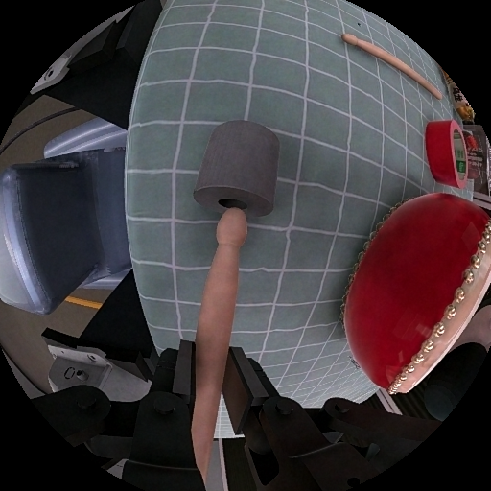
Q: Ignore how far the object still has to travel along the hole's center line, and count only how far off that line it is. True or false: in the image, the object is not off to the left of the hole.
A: True
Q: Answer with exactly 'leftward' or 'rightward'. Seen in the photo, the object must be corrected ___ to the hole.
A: leftward
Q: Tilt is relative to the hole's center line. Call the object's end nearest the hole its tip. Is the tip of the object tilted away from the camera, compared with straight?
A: Yes
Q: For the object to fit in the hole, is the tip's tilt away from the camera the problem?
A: Yes
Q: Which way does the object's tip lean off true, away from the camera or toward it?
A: Away
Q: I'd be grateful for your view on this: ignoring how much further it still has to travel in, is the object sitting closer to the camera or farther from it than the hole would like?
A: closer
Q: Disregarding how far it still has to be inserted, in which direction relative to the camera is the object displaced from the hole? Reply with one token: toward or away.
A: toward
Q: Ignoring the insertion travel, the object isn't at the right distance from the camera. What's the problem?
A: It's too close to the camera.
